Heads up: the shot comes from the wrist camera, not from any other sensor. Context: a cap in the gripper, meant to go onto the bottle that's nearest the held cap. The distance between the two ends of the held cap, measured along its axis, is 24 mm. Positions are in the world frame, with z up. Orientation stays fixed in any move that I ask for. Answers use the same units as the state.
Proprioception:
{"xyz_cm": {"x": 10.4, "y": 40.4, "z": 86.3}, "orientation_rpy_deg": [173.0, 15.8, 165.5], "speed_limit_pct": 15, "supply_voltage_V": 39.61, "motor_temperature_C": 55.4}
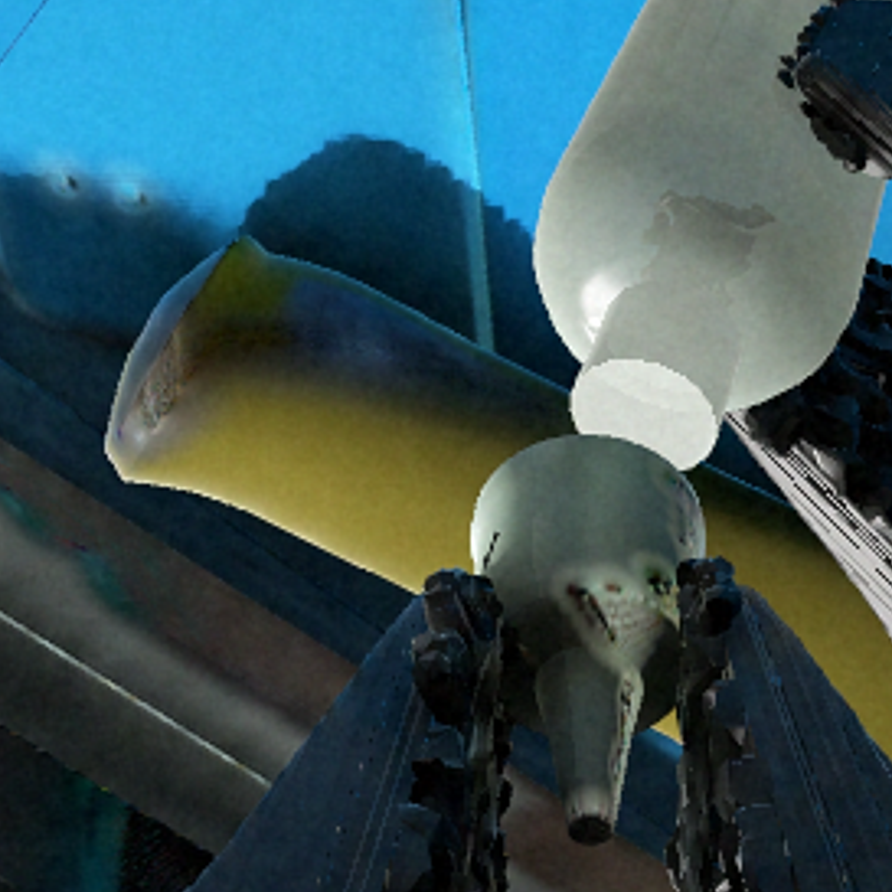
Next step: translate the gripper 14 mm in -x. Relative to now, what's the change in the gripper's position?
{"x": -1.4, "y": 0.0, "z": 0.0}
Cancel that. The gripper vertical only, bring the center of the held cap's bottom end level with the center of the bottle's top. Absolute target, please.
{"x": 10.4, "y": 40.4, "z": 84.9}
